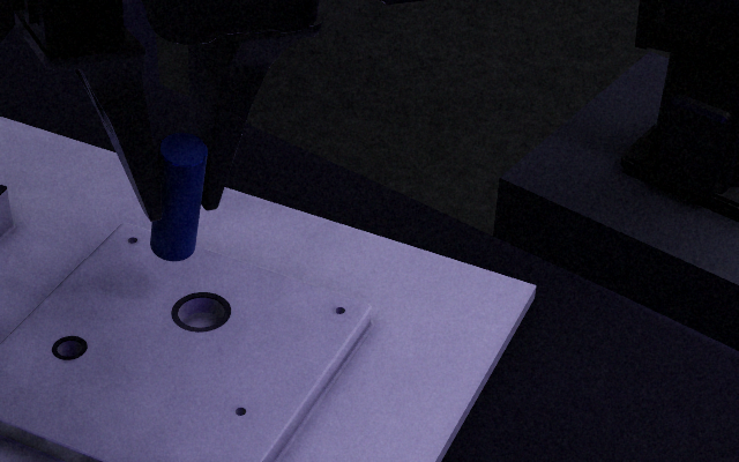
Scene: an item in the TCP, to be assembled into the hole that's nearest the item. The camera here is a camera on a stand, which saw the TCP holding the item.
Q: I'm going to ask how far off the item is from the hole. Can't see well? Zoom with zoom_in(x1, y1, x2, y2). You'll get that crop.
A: zoom_in(0, 10, 340, 350)
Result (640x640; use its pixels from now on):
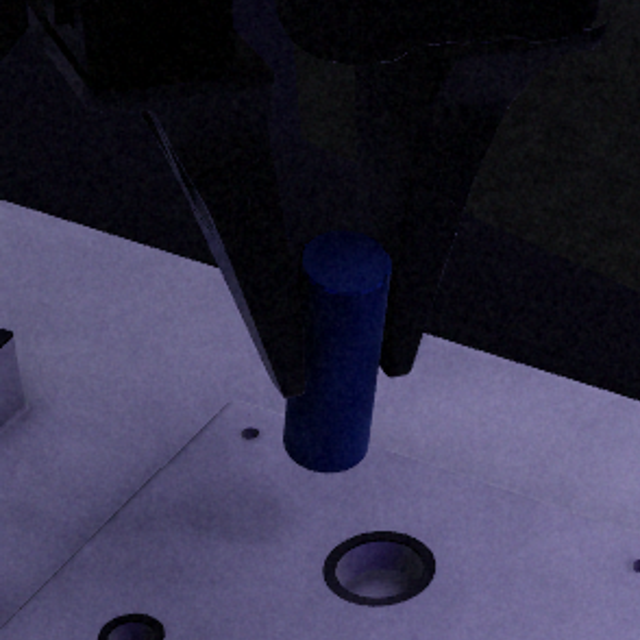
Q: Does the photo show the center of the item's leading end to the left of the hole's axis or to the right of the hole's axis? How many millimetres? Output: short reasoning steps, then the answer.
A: Lower end at (325, 442), hole at (379, 567)
Gap along the axis ≈ 28.5 mm
Pushed straight in, it lands at (335, 554)
Its miss has a component of 43.4 px to the left
Scale that way ≈ 5.15 px/mm
Offset = 43.4 / 5.15 = 8.4 mm
Final answer: left, 8.4 mm
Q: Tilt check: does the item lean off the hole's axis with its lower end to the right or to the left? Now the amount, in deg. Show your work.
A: Lower end at (325, 442)
30 mm back along its center line: (337, 334)
If it were straight, that would be at (315, 315)
The difference has a component of 20.7 px to the right
At about 5.56 px/mm, that's 20.7 / 5.56 = 3.7 mm
Its upper end leans asin(3.7 / 30) = 7° that way, so its lower end points to the left
Final answer: left, 7°
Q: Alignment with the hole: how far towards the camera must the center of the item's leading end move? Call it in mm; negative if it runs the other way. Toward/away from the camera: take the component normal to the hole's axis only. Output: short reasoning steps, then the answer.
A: Lower end at (325, 442), hole at (379, 567)
Gap along the axis ≈ 28.5 mm
Pushed straight in, it lands at (335, 554)
Its miss has a component of 17.0 px further from the camera
Scale that way ≈ 3.39 px/mm
Offset = 17.0 / 3.39 = 5.0 mm
Final answer: 5.0
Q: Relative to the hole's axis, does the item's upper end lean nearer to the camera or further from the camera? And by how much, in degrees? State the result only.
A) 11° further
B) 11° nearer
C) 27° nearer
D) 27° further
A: B
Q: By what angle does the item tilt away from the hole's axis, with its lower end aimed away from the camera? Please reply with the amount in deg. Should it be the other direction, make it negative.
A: 11
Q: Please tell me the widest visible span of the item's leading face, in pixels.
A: 86 px
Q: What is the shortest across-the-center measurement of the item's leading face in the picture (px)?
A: 64 px
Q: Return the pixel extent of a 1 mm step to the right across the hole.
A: 5.2
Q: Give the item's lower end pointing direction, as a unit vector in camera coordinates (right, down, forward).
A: [-0.18, 0.66, 0.73]
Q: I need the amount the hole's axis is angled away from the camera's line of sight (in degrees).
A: 48°
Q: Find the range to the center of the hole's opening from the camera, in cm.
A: 50.3 cm
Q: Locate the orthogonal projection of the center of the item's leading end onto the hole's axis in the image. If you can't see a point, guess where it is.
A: (371, 455)
